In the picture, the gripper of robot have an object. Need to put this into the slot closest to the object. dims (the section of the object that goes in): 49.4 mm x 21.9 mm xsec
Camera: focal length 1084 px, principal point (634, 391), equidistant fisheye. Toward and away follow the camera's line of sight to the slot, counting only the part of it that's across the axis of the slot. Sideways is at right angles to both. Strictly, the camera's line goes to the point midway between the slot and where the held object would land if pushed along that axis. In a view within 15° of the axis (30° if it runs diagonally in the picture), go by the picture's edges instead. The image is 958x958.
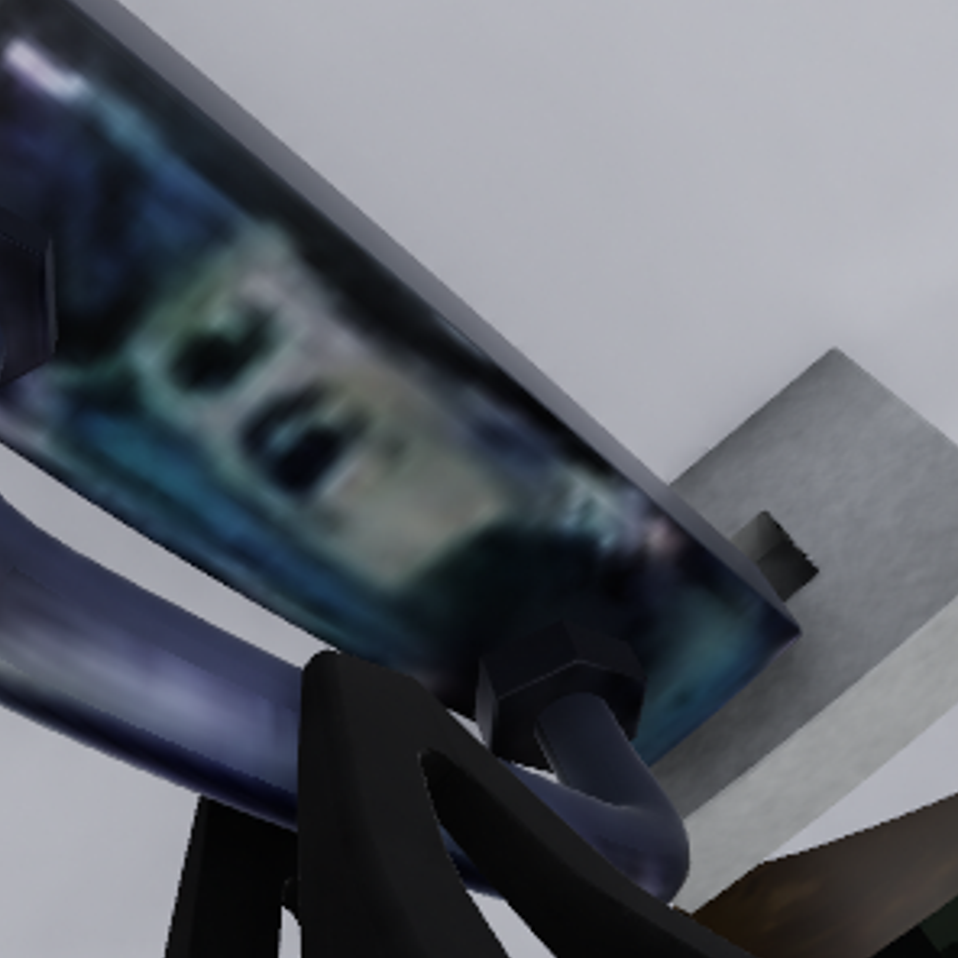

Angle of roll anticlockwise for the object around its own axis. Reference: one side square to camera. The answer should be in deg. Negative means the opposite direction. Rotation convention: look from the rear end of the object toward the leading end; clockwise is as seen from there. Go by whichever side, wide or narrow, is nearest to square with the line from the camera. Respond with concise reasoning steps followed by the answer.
Across its leading end, its midline runs from (605, 756) to (781, 598)
Square to the camera, that would run from (625, 782) to (756, 577)
So it's rolled about 21° clockwise
Answer: -21
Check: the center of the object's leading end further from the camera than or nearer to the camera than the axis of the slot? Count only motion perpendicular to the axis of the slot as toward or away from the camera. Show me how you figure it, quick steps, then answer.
Leading end at (691, 680), slot at (698, 616)
Gap along the axis ≈ 5.3 mm
Pushed straight in, it lands at (704, 691)
Its miss has a component of 57.1 px nearer to the camera
Scale that way ≈ 3.65 px/mm
Offset = 57.1 / 3.65 = 15.6 mm
Answer: nearer
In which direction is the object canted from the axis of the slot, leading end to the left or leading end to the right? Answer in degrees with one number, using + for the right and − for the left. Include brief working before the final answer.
Leading end at (691, 680)
50 mm back along its center line: (520, 569)
If it were straight, that would be at (550, 548)
The difference has a component of 37.2 px to the left
At about 5.94 px/mm, that's 37.2 / 5.94 = 6.3 mm
Its rear end leans asin(6.3 / 50) = 7° that way, so its leading end points to the right
Answer: 7
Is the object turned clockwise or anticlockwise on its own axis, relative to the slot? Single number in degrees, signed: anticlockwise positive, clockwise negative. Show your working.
Across its leading end, its midline runs from (605, 756) to (781, 598)
Matched to the slot, that would run from (607, 760) to (779, 595)
So it's rolled about 3° clockwise
Answer: -3
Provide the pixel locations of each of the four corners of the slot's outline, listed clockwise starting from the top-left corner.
(585, 656), (765, 508), (821, 571), (627, 729)
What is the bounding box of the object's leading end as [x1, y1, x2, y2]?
[588, 565, 807, 795]
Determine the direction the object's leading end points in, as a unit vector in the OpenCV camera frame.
[0.61, 0.54, 0.58]
